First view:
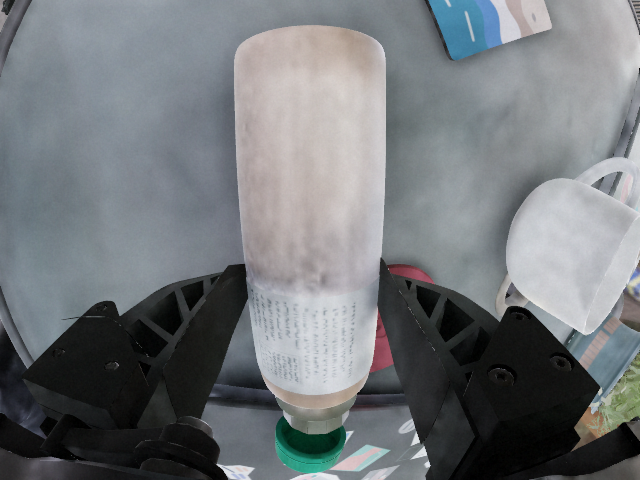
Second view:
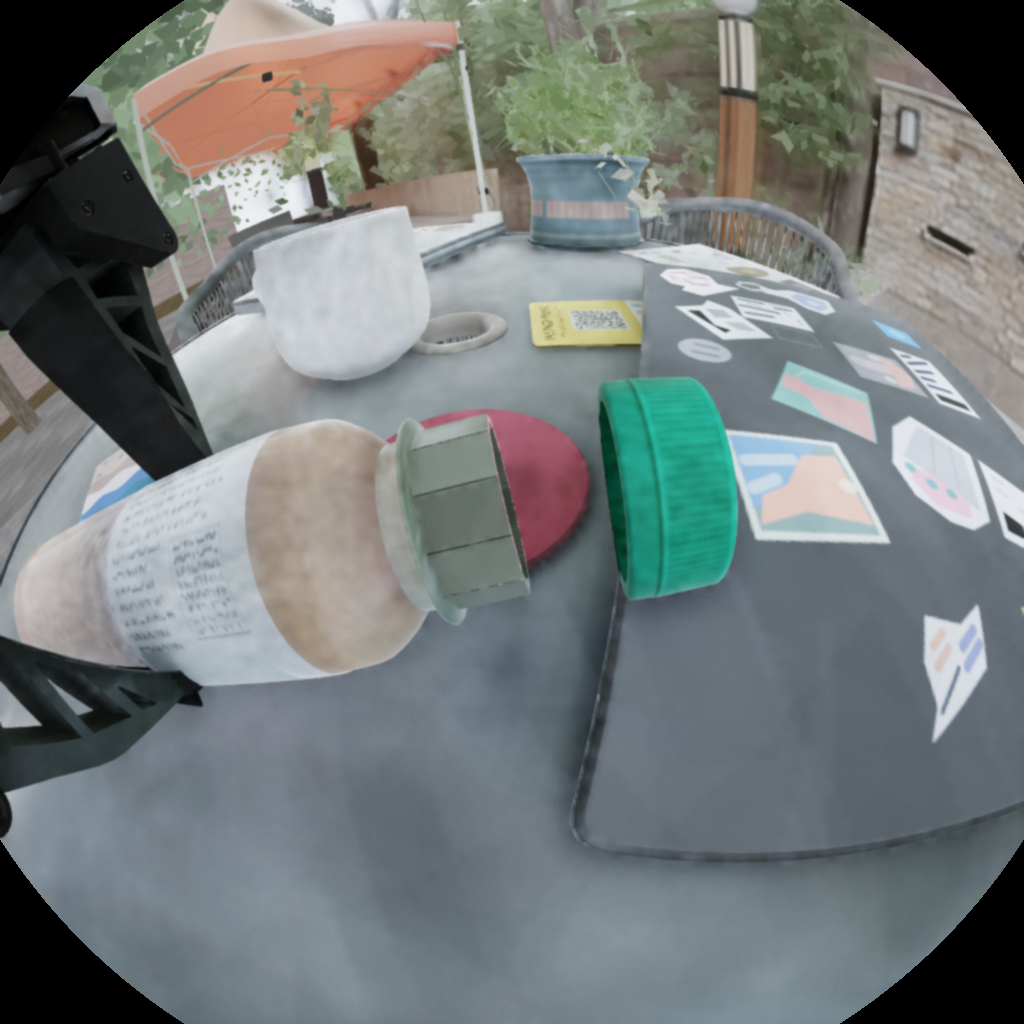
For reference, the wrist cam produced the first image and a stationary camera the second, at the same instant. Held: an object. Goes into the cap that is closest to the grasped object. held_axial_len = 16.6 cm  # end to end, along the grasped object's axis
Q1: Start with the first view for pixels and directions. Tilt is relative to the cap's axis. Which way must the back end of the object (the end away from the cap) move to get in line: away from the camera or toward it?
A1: Away from the camera
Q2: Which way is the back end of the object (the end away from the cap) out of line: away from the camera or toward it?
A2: Toward it
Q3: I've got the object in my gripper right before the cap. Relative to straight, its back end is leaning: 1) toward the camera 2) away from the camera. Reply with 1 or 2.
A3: 1
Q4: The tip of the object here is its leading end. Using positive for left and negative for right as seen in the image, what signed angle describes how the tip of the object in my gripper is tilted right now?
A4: -8°
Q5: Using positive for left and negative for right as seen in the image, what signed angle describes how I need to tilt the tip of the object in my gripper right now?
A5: 8°
